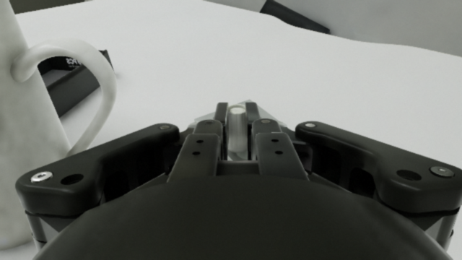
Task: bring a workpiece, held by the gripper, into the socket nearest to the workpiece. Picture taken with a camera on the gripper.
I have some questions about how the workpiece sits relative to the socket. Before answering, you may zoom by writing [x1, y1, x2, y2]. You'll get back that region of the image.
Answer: [190, 80, 290, 180]
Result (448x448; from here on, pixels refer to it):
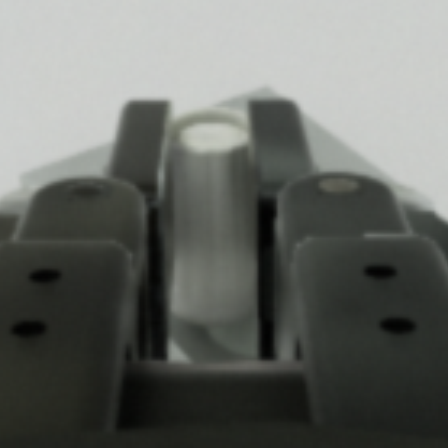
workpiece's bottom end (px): (216, 299)
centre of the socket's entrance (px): (266, 313)
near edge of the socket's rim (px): (268, 358)
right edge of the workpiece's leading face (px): (265, 298)
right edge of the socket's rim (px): (330, 313)
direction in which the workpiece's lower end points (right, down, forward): [0.04, 0.85, 0.52]
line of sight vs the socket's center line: 49°
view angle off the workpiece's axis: 55°
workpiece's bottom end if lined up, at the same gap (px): (266, 309)
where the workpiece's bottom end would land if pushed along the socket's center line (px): (216, 303)
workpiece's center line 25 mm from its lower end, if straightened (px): (212, 156)
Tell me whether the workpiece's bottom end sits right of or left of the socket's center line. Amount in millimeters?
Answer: left, 7.2 mm
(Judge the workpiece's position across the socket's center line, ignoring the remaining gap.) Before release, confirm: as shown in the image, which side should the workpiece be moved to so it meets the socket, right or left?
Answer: Right
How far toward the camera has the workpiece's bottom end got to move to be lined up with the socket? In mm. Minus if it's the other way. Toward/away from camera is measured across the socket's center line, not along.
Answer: +2.5
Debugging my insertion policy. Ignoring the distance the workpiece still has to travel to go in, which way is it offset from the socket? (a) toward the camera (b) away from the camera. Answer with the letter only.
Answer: b
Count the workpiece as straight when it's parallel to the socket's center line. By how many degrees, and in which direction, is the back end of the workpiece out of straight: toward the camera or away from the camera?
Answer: 6°, away from the camera
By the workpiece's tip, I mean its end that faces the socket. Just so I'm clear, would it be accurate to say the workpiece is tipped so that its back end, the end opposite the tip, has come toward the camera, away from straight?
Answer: No
